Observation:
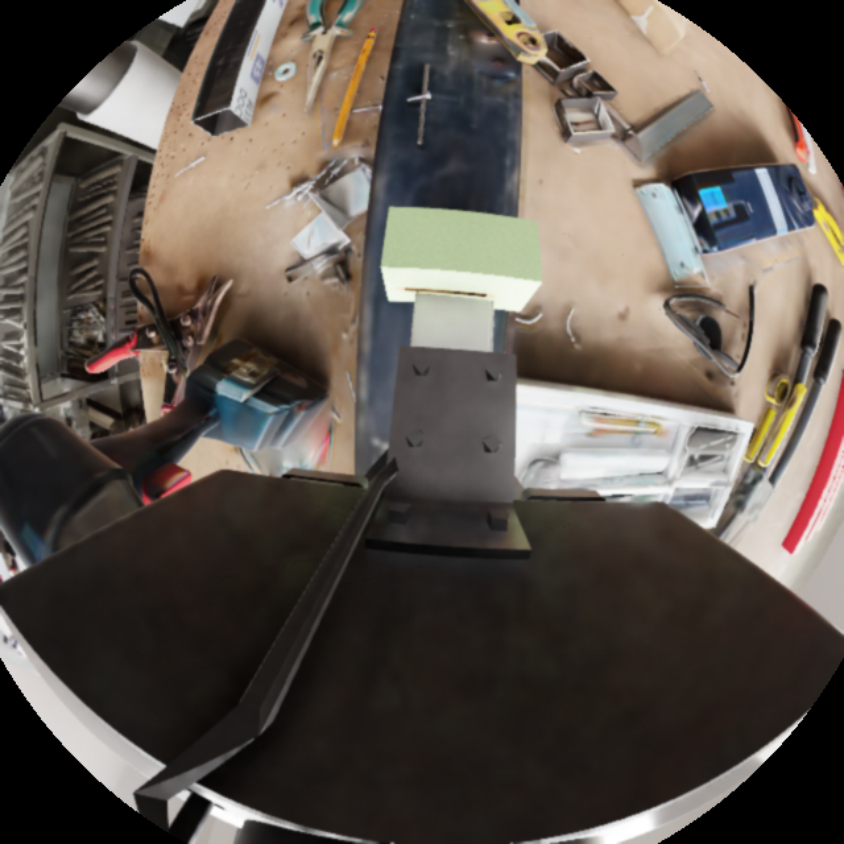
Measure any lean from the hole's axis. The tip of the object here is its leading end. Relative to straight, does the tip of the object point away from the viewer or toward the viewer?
toward
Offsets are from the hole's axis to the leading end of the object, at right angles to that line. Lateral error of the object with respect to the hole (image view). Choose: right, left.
Right
